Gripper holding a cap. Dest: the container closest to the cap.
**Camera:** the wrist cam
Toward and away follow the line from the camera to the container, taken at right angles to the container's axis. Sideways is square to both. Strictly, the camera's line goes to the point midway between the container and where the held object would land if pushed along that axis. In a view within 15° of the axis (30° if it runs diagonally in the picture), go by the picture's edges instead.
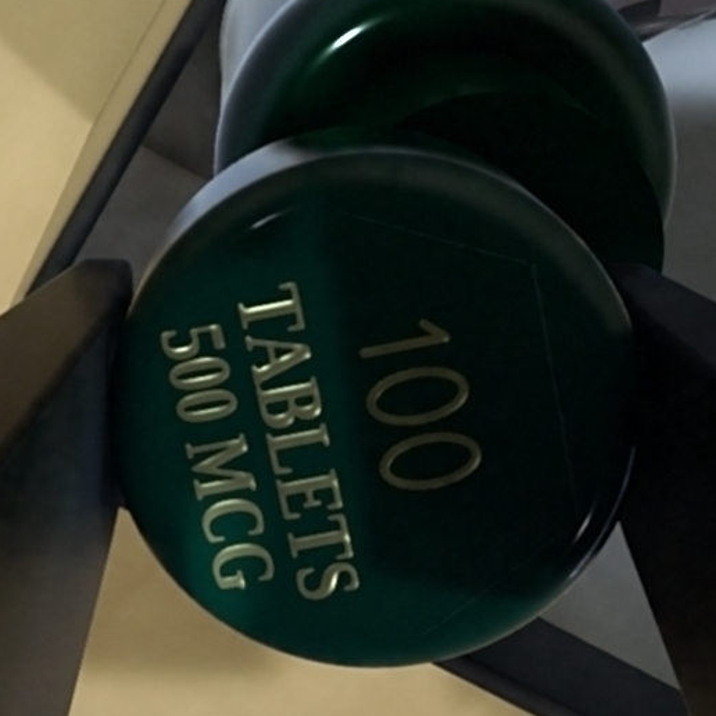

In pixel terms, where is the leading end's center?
[359, 349]
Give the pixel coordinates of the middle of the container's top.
[492, 259]
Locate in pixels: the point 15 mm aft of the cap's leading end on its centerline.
[374, 412]
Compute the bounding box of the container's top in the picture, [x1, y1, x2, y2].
[319, 92, 664, 417]
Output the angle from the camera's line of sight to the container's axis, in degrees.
23°
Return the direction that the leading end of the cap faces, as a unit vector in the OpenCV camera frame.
[0.01, -0.14, 0.99]
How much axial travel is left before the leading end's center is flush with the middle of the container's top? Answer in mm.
5 mm
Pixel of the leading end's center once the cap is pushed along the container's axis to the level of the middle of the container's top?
[354, 324]
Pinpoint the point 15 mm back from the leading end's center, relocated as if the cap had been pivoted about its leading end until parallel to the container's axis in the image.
[379, 432]
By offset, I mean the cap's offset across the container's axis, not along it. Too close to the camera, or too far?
Too far.
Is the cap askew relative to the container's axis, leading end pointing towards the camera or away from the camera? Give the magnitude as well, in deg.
away, 6°
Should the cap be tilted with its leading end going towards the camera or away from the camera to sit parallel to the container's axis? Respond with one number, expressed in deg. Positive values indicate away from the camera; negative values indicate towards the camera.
-6
